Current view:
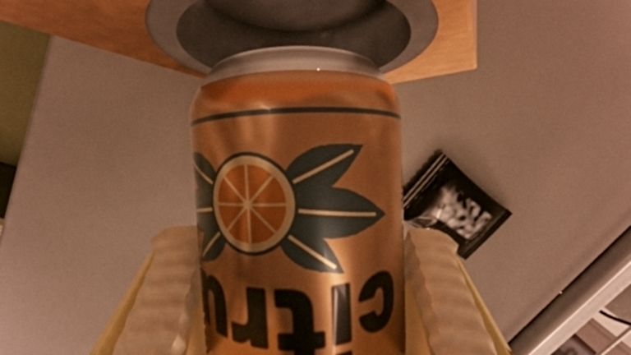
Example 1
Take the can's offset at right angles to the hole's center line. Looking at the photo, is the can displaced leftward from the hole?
Yes

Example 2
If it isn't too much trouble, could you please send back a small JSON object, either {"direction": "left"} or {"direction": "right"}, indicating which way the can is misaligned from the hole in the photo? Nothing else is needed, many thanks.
{"direction": "left"}

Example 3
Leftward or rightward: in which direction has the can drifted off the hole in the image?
Leftward

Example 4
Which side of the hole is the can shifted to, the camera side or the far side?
The far side, 4.1 mm.

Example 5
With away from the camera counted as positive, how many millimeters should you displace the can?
-4.1 mm
